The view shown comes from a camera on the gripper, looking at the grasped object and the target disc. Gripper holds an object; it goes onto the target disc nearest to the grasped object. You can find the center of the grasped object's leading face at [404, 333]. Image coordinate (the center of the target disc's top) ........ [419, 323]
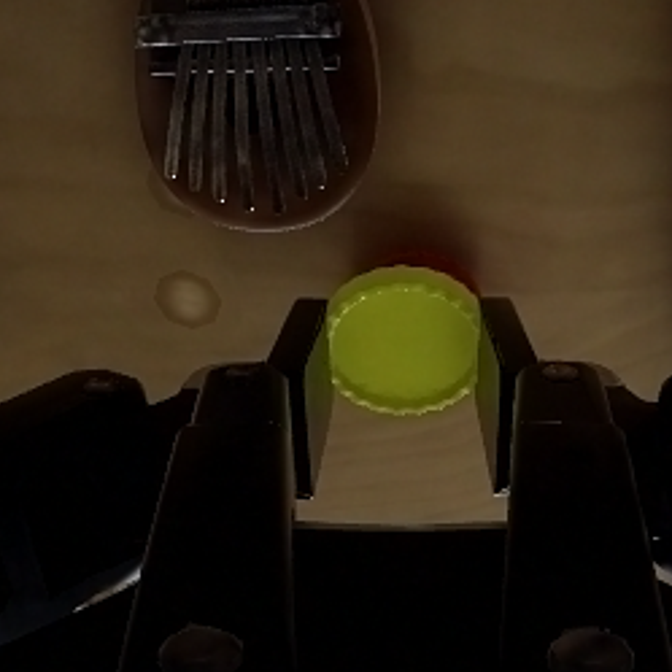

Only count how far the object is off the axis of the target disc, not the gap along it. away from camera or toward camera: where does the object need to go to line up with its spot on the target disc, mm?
away from camera, 21.6 mm

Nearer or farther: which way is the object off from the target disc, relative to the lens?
Nearer

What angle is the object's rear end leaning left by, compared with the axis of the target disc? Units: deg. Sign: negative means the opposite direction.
0

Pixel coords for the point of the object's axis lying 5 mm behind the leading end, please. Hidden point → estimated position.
[403, 350]

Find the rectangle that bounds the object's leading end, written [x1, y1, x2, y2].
[320, 264, 487, 394]

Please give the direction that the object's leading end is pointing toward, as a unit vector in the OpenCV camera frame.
[-0.03, -0.46, 0.89]

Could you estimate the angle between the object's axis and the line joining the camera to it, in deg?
38

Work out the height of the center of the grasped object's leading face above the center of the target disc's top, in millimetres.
32.5

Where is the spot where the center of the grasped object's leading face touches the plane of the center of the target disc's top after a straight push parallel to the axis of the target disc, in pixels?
[404, 246]
